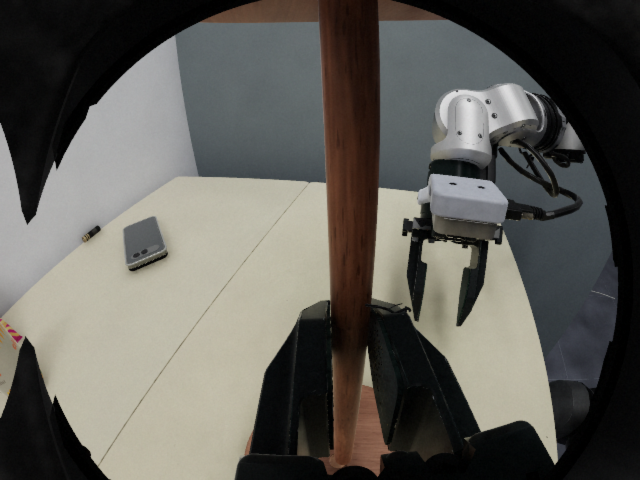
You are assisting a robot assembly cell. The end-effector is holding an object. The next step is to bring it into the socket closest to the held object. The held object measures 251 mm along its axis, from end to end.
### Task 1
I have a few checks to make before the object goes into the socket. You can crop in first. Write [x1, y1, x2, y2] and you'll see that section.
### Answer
[300, 380, 400, 480]
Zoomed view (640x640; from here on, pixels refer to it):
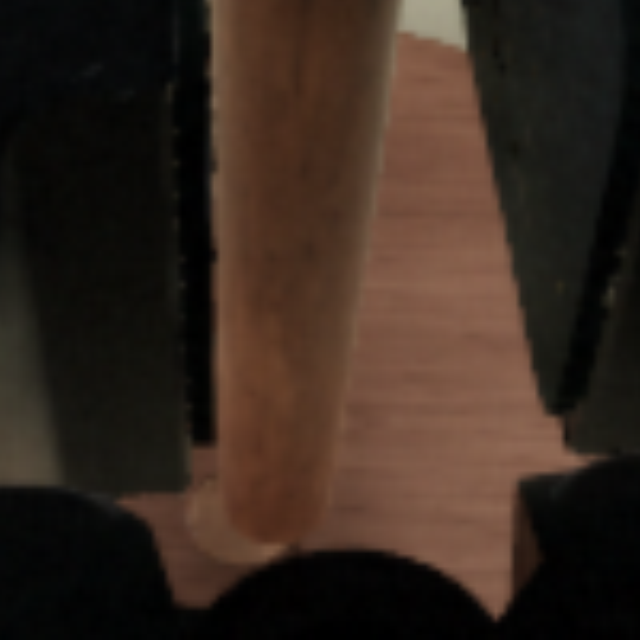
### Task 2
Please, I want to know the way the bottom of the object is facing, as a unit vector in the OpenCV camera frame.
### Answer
[0.05, 0.85, 0.52]
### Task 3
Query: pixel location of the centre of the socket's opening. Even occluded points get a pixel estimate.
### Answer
(244, 514)
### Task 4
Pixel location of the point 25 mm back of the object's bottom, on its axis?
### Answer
(280, 433)
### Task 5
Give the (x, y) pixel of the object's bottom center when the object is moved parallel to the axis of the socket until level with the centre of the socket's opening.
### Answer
(273, 528)
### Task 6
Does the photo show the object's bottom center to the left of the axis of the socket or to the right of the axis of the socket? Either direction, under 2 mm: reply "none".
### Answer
Right
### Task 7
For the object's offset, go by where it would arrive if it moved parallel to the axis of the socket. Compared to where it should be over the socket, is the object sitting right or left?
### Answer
right
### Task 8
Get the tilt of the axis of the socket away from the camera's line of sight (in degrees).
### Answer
13
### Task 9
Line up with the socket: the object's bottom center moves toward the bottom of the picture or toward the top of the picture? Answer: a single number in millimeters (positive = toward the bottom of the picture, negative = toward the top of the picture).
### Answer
-2
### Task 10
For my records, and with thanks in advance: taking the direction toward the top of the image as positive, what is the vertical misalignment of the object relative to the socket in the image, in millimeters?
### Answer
-2 mm
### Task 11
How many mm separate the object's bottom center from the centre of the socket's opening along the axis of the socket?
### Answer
Unclear from nearly end-on: probably 0 to 25 mm. A side view would help.
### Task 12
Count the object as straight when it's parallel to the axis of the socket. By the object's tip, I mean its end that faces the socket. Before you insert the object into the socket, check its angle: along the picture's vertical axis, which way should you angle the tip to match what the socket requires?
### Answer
Up
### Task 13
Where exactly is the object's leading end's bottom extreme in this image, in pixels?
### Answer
(278, 546)
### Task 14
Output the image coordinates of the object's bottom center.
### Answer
(276, 498)
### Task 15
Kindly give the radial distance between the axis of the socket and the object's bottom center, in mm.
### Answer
4
